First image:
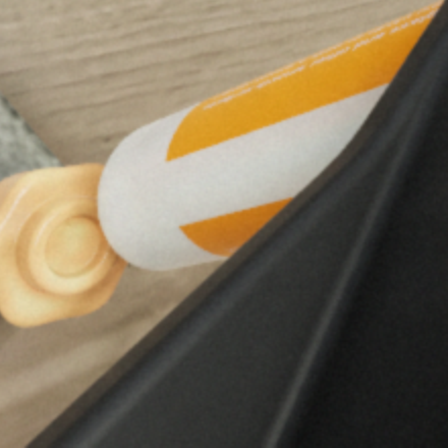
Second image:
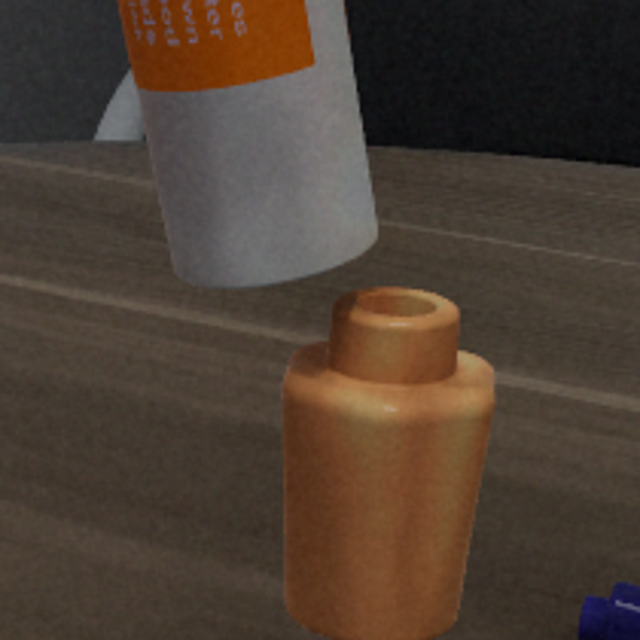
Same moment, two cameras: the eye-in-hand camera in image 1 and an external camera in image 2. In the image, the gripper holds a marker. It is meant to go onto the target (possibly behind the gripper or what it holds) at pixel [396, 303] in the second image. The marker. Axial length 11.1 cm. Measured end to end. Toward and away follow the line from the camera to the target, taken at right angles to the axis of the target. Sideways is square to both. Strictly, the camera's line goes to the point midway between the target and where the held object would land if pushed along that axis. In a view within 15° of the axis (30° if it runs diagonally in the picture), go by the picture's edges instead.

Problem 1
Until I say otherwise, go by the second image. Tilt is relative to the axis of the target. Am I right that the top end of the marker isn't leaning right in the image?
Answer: Yes
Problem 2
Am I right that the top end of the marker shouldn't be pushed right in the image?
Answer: No
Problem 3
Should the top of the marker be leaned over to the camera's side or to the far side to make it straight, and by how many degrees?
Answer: To the far side, 3 degrees.
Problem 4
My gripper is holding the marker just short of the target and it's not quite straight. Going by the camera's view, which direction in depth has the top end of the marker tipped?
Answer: Toward the camera
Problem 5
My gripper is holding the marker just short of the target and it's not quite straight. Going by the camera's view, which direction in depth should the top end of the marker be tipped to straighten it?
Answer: Away from the camera
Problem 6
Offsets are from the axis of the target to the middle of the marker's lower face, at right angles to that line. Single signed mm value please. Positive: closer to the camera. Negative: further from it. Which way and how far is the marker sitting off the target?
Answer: -1.0
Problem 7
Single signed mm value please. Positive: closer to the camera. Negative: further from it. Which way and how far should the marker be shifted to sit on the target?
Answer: 1.0
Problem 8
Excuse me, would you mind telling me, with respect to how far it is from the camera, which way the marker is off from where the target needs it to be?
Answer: Too far from the camera
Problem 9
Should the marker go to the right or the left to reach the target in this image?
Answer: The right
